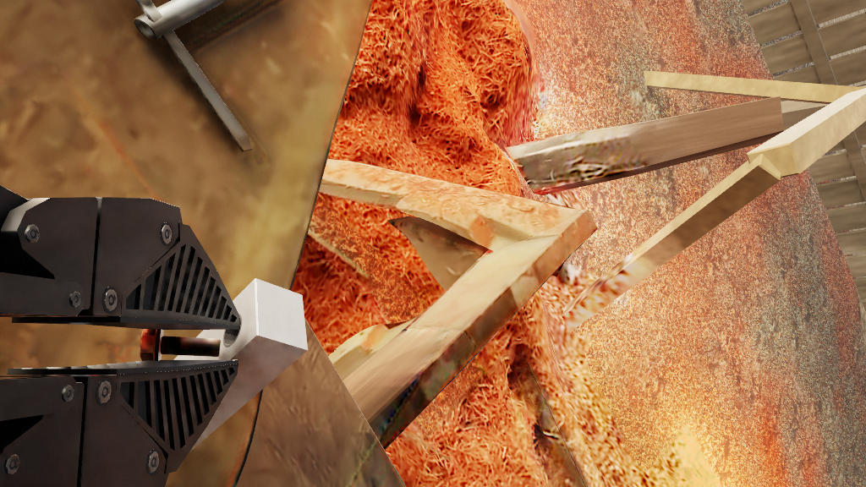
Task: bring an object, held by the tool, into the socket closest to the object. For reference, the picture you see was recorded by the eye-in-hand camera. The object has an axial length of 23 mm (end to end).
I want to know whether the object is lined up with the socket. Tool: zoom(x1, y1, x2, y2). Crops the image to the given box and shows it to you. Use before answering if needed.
zoom(130, 270, 280, 420)
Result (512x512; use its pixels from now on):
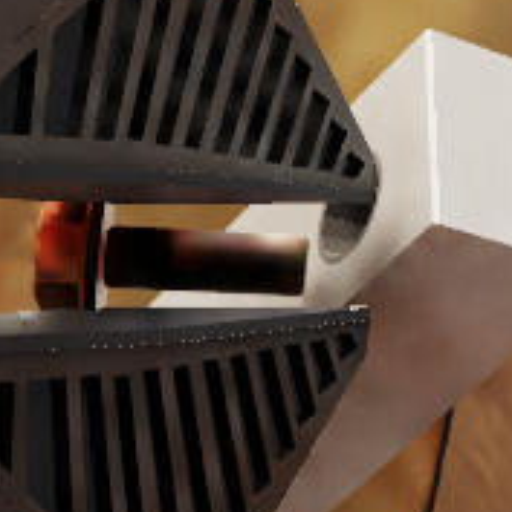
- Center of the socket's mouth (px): (349,207)
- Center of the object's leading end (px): (307,266)

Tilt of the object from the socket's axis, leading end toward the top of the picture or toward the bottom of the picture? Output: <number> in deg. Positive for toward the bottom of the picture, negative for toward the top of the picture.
-15

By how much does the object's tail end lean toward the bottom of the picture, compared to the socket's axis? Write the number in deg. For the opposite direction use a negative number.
15
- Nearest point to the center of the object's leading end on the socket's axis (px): (324,199)

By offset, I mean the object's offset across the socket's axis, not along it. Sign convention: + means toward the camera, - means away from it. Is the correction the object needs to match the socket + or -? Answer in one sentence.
The correction is -.

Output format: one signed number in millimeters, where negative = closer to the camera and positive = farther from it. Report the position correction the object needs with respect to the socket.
1.3
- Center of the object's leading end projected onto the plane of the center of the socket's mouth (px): (332,273)
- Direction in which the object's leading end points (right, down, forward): [0.95, 0.07, 0.29]

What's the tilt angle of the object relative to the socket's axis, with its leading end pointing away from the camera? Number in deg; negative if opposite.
-25
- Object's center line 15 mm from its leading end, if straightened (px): (153,223)
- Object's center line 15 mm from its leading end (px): (133,261)
